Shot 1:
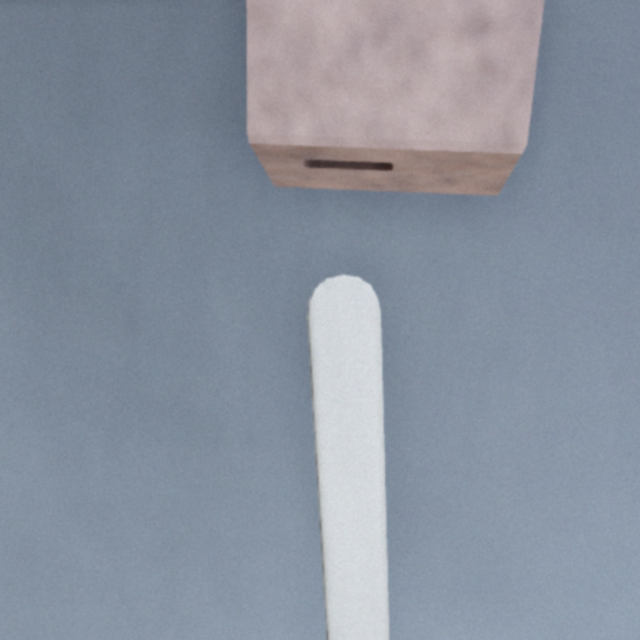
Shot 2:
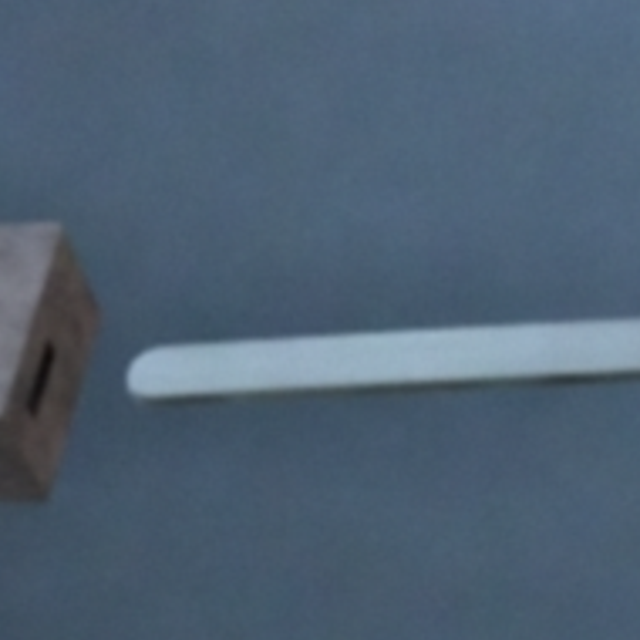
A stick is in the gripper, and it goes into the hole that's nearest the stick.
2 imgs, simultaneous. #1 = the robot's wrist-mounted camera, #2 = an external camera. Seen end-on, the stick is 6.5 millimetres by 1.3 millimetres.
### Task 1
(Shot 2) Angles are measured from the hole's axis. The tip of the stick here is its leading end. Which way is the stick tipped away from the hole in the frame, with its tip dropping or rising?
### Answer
dropping
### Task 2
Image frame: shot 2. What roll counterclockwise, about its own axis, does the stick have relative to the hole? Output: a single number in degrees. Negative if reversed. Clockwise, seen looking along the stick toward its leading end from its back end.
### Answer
-11
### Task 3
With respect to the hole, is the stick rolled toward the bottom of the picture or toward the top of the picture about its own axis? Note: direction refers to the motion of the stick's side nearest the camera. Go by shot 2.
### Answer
Up
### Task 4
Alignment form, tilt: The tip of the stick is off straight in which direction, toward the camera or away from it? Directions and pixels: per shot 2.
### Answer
The tip is off straight by 4° toward the camera.
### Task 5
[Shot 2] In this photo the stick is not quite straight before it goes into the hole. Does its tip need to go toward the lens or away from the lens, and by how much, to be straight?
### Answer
Away from the lens, 4°
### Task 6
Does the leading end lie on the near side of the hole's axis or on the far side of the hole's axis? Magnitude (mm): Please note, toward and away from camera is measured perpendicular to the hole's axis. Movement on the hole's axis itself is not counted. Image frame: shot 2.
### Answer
0.4 mm to the near side
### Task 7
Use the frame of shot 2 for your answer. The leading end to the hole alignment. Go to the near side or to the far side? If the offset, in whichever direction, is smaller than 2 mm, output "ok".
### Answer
ok
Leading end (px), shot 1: (342, 275)
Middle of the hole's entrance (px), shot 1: (348, 165)
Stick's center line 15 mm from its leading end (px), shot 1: (349, 454)
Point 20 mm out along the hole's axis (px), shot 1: (337, 419)
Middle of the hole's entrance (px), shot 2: (41, 379)
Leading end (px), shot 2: (128, 378)
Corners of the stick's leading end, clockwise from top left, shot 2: (132, 350), (136, 362), (124, 406), (121, 394)
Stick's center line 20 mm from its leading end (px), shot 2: (365, 364)
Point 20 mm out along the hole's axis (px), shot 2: (266, 381)
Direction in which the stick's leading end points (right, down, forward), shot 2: [-0.97, 0.04, 0.26]
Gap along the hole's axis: 8.1 mm
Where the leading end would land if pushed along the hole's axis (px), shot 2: (39, 377)
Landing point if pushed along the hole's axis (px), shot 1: (346, 163)
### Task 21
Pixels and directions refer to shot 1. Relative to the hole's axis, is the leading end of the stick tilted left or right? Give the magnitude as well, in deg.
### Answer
5° left
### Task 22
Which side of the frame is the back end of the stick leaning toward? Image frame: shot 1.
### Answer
Right
